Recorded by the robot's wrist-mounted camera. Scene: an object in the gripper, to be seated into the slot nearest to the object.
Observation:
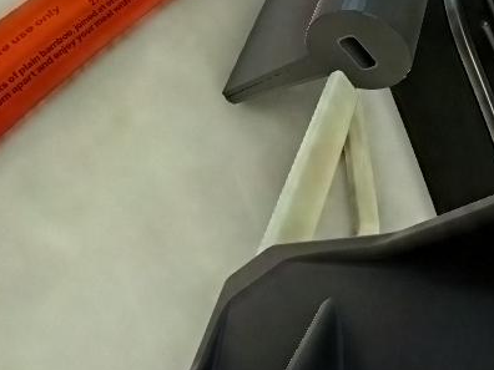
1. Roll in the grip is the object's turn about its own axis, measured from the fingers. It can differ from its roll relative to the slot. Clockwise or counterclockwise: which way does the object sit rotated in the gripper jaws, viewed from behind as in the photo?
Clockwise
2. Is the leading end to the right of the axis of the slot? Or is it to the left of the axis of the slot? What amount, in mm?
left, 0.6 mm
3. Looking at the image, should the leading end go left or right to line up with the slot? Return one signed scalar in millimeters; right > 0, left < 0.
0.6
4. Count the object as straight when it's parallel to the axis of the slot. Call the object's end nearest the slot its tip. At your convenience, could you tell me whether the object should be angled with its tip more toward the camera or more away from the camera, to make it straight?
Toward
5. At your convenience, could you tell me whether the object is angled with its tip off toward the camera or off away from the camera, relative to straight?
Away
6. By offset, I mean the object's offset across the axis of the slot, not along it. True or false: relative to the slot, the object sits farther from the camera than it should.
True
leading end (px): [345, 82]
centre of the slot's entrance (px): [357, 52]
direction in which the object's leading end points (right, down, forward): [0.32, -0.71, 0.63]
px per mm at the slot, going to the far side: 2.7
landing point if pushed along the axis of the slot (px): [353, 59]
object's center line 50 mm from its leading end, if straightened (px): [286, 257]
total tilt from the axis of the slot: 15°
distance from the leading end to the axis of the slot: 3.0 mm
